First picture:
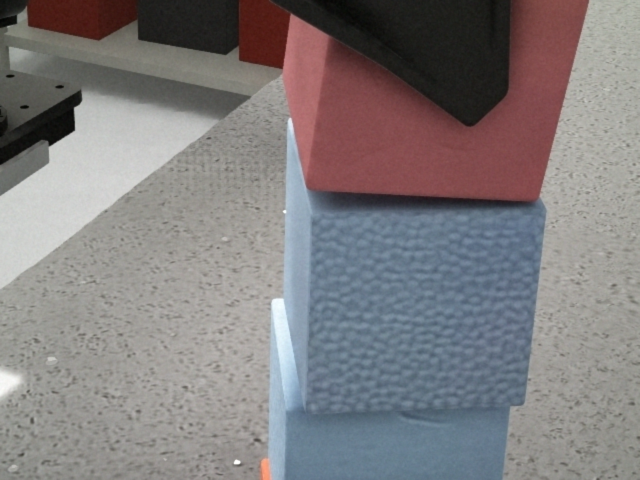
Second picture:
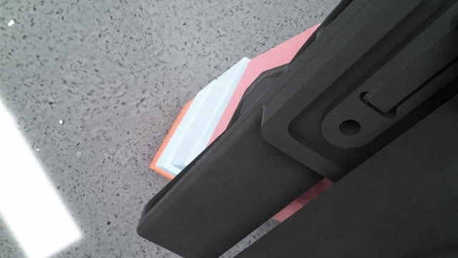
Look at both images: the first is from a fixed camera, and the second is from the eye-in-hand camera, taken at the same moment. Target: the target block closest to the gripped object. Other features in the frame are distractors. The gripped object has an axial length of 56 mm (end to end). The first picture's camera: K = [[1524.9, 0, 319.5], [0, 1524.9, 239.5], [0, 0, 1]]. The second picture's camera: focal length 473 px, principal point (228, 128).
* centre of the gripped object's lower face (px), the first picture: (404, 137)
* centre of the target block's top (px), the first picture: (410, 158)
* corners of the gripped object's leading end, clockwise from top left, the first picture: (281, 77), (489, 90), (539, 204), (305, 192)
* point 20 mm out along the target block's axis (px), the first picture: (414, 82)
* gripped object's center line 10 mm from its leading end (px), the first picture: (411, 101)
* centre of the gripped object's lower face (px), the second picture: (274, 146)
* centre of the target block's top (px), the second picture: (269, 141)
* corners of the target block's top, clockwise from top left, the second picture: (244, 54), (348, 119), (294, 227), (183, 165)
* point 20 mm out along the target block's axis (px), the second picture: (285, 139)
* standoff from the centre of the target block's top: 6.1 mm
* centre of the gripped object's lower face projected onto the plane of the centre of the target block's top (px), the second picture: (269, 146)
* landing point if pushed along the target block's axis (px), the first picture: (402, 160)
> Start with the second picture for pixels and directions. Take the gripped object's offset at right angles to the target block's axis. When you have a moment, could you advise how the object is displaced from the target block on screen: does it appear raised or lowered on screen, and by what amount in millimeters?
Lowered, 2.3 mm
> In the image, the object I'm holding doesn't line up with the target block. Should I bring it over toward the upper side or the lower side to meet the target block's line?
upper
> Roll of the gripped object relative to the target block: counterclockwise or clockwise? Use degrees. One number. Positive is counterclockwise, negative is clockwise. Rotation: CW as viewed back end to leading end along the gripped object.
1
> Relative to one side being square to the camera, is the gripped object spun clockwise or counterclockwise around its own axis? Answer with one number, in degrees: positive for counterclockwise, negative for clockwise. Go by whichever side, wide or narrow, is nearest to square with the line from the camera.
-34
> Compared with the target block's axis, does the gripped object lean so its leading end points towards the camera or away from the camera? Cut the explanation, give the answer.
towards
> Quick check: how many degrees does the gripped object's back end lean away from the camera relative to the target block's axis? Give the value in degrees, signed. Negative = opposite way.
9
